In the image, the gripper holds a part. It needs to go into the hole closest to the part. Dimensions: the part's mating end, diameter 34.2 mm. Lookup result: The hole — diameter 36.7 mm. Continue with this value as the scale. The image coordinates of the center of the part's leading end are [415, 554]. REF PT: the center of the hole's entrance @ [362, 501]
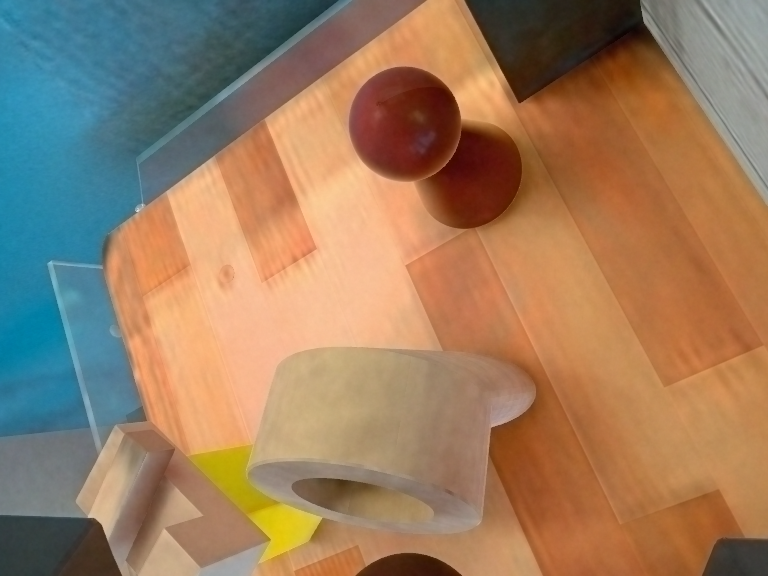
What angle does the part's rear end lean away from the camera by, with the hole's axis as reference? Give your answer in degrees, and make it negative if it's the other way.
-1

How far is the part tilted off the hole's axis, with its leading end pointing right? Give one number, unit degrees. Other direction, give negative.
-5

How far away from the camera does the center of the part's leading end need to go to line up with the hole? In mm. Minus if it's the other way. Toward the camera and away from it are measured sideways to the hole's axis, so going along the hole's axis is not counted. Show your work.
Leading end at [415, 554], hole at [362, 501]
Gap along the axis ≈ 11.0 mm
Pushed straight in, it lands at [421, 507]
Its miss has a component of 5.5 px towards the camera
Scale that way ≈ 0.98 px/mm
Offset = 5.5 / 0.98 = 5.6 mm
=> 5.6
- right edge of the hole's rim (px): [433, 515]
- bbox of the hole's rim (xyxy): [291, 478, 433, 522]
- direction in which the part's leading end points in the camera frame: [0.10, -0.84, 0.54]
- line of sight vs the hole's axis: 77°
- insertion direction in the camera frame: [0.17, -0.84, 0.52]
